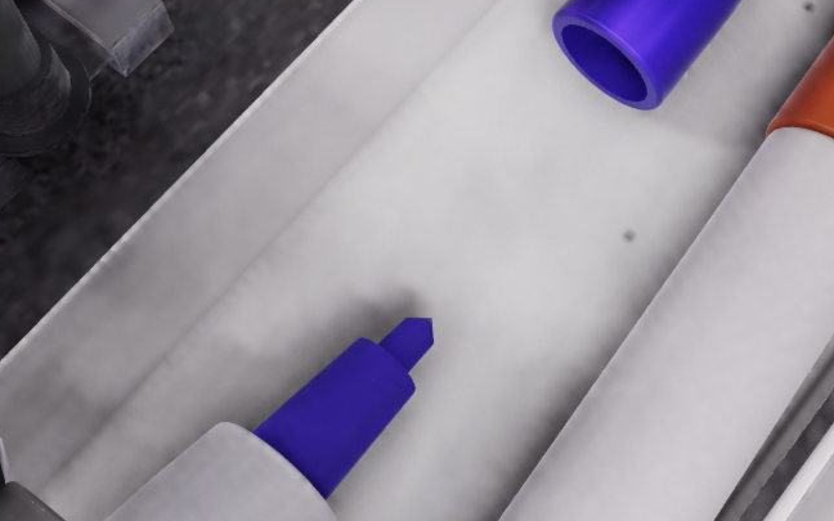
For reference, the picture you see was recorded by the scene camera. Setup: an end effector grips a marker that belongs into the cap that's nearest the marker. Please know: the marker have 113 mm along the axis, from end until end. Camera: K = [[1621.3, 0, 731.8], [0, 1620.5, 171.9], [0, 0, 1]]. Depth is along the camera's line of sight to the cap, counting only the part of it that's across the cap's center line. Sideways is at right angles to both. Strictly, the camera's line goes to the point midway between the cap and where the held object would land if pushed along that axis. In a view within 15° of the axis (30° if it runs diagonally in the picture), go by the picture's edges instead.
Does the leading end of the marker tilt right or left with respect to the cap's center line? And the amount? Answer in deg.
right, 3 degrees

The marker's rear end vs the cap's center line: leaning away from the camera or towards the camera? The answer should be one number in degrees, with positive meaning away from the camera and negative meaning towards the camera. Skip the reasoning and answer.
-8

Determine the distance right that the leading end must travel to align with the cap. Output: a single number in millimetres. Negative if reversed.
-3.9

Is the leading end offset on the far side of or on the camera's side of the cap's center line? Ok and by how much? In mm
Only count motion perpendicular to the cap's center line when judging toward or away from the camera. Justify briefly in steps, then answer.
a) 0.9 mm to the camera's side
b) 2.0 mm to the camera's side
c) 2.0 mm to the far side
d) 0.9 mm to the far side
Leading end at x=431, y=317, cap at x=604, y=63
Gap along the axis ≈ 33.2 mm
Pushed straight in, it lands at x=626, y=92
Its miss has a component of 6.7 px away from the camera
Scale that way ≈ 3.3 px/mm
Offset = 6.7 / 3.3 = 2.0 mm
Answer: c

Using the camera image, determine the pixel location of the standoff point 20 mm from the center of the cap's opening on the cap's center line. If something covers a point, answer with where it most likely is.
x=487, y=196

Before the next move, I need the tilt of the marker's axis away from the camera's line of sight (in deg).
71 degrees

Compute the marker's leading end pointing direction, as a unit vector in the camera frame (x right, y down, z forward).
[0.58, -0.65, 0.50]

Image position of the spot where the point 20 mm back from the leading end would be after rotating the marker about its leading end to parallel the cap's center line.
x=300, y=470
